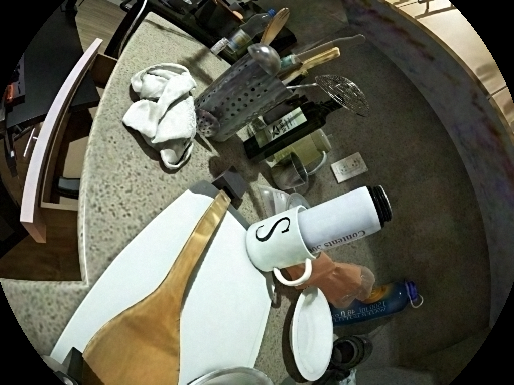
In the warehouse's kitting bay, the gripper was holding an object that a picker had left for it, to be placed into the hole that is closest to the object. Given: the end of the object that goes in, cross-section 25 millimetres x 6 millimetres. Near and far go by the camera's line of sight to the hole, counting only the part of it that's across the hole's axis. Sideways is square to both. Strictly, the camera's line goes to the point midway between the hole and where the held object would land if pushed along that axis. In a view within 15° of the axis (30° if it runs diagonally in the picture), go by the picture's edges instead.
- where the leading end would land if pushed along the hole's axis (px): (228, 191)
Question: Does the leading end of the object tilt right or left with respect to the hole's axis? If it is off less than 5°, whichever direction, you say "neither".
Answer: neither
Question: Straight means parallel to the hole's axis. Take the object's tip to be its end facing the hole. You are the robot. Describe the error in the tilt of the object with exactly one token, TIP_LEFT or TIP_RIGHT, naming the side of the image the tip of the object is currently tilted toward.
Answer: TIP_LEFT
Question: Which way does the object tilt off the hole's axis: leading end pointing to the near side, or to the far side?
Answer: far side
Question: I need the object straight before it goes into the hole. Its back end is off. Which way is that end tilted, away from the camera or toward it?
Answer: Toward the camera.
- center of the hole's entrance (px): (229, 192)
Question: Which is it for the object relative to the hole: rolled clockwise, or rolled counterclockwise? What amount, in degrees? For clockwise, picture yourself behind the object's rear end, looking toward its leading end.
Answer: counterclockwise, 2°
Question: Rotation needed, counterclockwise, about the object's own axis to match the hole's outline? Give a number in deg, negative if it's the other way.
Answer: -2
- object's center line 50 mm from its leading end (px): (217, 208)
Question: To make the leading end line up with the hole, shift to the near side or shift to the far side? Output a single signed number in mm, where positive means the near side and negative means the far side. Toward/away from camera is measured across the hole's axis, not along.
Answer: -1
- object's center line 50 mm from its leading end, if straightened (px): (211, 212)
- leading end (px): (225, 195)
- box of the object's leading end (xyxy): [220, 189, 230, 200]
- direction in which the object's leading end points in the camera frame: [0.07, -0.36, 0.93]
